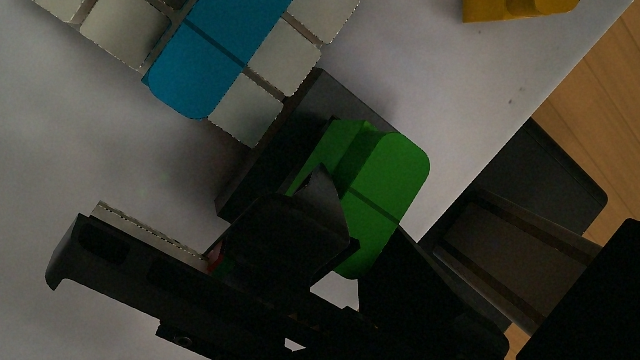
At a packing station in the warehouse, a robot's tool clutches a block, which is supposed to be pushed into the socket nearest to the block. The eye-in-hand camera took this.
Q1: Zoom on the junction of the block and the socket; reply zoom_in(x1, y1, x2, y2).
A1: zoom_in(210, 60, 470, 320)
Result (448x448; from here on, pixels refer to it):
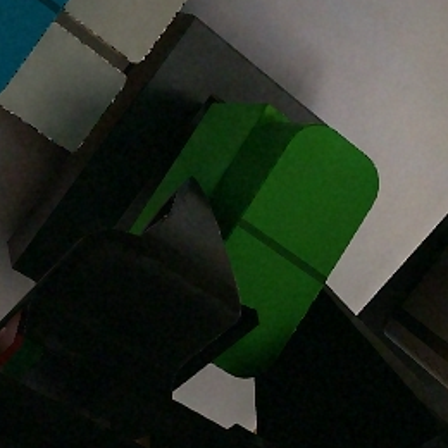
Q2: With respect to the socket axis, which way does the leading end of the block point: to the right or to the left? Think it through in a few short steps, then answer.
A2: Leading end at (195, 215)
50 mm back along its center line: (268, 245)
If it were straight, that would be at (255, 278)
The difference has a component of 13.0 px to the right
At about 3.98 px/mm, that's 13.0 / 3.98 = 3.3 mm
Its rear end leans asin(3.3 / 50) = 4° that way, so its leading end points to the left
So: left
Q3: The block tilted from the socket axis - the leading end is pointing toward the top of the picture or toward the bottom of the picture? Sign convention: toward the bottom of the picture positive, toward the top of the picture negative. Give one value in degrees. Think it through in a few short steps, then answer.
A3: Leading end at (195, 215)
50 mm back along its center line: (268, 245)
If it were straight, that would be at (255, 278)
The difference has a component of 30.0 px toward the top of the picture
At about 3.95 px/mm, that's 30.0 / 3.95 = 7.6 mm
Its rear end leans asin(7.6 / 50) = 9° that way, so its leading end points toward the bottom of the picture
So: 9
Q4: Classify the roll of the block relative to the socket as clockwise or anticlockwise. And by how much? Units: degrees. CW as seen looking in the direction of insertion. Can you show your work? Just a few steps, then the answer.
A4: Across its leading end, its midline runs from (138, 303) to (250, 129)
Matched to the socket, that would run from (138, 303) to (250, 129)
So it's rolled about 0°
So: 0°
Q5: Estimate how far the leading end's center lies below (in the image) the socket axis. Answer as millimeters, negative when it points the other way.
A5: -1.5
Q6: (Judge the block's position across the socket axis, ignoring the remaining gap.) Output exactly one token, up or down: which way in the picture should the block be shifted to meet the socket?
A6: down
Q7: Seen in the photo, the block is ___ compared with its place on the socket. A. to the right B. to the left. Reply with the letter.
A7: B
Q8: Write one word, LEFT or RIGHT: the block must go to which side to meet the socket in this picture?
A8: RIGHT
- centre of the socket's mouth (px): (190, 208)
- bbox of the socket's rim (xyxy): [86, 92, 290, 315]
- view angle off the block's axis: 22°
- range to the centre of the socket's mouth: 23.9 cm
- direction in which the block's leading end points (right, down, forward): [-0.34, -0.13, 0.93]
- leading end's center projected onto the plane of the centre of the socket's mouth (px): (184, 204)
